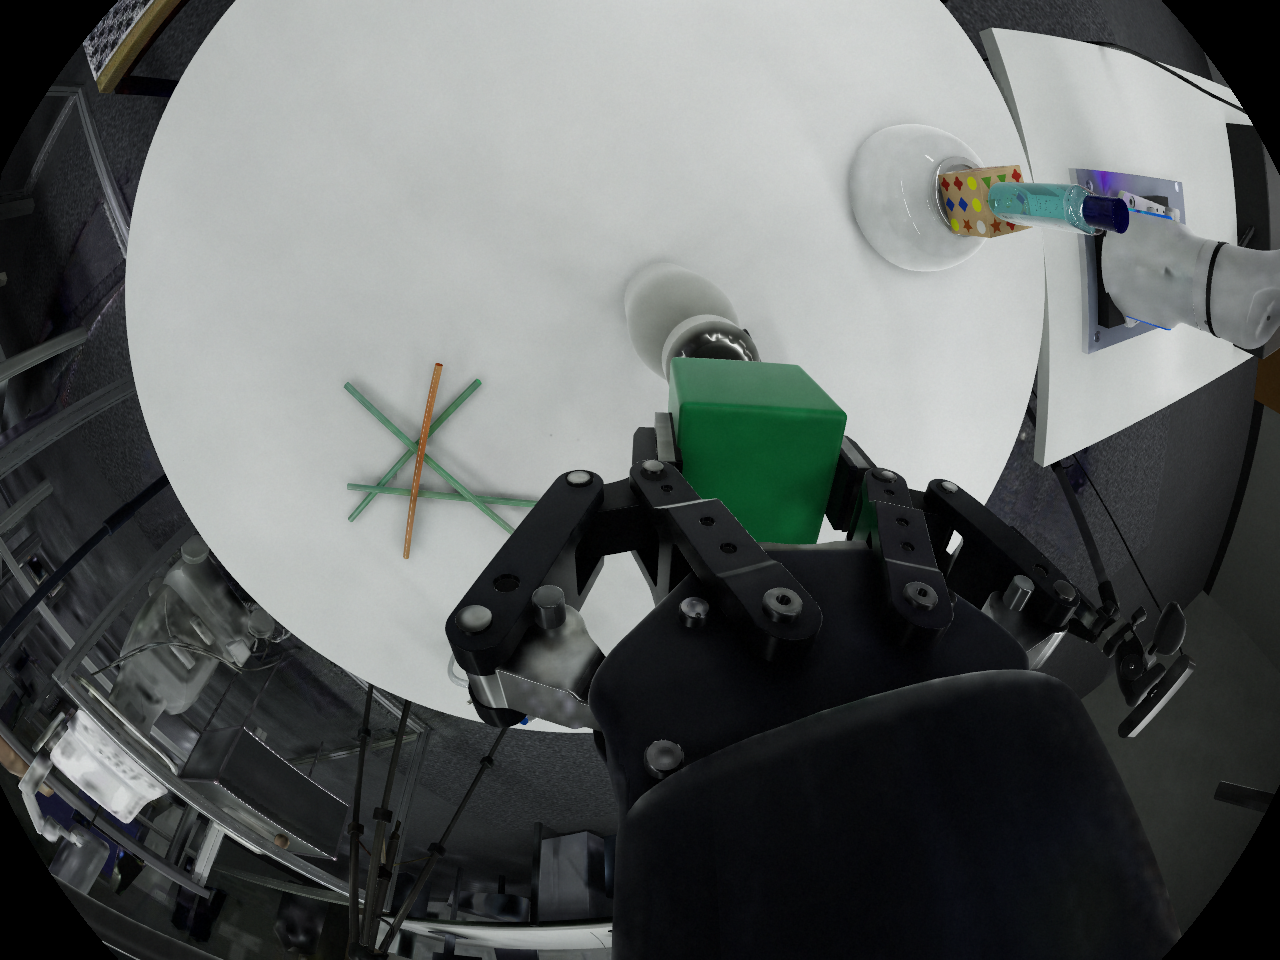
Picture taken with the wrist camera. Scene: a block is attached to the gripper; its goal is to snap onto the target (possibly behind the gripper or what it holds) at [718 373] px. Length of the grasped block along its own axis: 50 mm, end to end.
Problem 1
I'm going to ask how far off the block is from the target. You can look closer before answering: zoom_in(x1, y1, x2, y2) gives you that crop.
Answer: zoom_in(630, 310, 840, 520)
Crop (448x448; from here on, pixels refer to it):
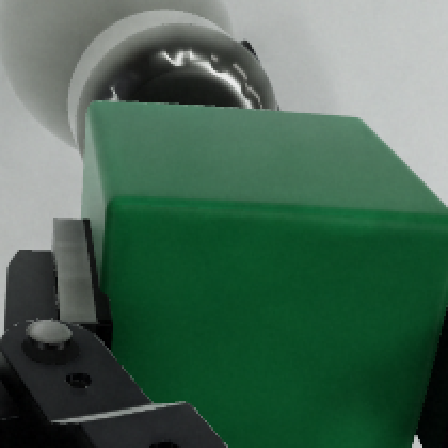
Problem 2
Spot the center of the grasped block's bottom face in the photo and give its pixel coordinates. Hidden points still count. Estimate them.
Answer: [214, 237]
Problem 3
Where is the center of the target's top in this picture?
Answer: [187, 136]
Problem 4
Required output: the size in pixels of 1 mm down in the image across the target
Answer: 4.8
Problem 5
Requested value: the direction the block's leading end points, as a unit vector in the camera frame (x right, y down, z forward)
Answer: [0.01, -0.50, 0.87]
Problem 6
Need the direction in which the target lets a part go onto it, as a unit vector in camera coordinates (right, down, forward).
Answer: [-0.05, -0.47, 0.88]
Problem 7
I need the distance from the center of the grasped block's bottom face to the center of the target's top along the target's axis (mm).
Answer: 26
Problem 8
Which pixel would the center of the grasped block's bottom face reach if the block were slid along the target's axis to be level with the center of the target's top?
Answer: [186, 190]
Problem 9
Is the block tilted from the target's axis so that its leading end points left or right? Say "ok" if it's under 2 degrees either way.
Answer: Right
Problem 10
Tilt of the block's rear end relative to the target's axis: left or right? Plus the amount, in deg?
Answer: 3 degrees left
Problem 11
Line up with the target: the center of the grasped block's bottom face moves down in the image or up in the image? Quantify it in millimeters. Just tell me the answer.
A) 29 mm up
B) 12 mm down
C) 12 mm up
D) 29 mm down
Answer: C
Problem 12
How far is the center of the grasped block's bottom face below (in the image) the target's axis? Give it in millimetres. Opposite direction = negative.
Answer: 12
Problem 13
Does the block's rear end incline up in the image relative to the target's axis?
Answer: No
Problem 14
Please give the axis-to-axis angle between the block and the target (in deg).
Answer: 4
